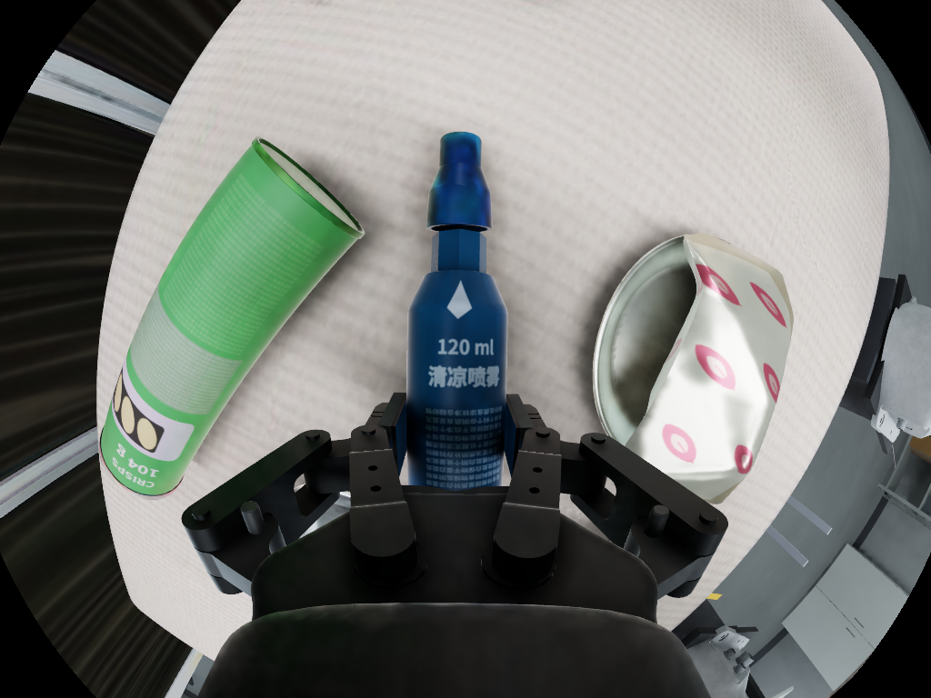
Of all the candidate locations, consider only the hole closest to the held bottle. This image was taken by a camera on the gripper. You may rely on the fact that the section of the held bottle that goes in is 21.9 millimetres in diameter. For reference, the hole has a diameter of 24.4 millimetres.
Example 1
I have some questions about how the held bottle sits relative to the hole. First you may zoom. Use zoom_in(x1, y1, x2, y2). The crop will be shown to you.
zoom_in(310, 170, 540, 400)
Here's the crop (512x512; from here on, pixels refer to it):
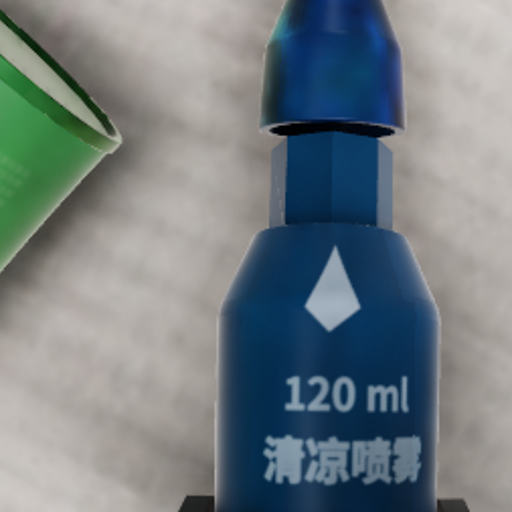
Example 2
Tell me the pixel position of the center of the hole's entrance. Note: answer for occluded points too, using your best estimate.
(332, 131)
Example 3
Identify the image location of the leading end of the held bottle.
(332, 150)
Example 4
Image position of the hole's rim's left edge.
(269, 131)
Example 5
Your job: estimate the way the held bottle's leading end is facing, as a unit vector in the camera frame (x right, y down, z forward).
[0.02, -1.00, -0.01]
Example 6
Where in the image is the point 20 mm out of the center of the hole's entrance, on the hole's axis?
(330, 231)
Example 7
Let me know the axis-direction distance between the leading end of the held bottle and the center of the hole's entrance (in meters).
0.0041
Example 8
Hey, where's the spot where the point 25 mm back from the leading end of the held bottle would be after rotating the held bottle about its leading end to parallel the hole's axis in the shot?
(330, 277)
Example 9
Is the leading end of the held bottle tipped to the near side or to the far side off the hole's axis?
far side
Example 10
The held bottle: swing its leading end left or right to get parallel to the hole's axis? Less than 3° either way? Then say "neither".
neither
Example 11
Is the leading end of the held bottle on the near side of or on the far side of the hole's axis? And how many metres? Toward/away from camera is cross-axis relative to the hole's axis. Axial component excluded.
Can't tell exactly from this view: probably between 0.0090 m to the near side and 0.0040 m to the far side. I'd look again from closer, or from another side.
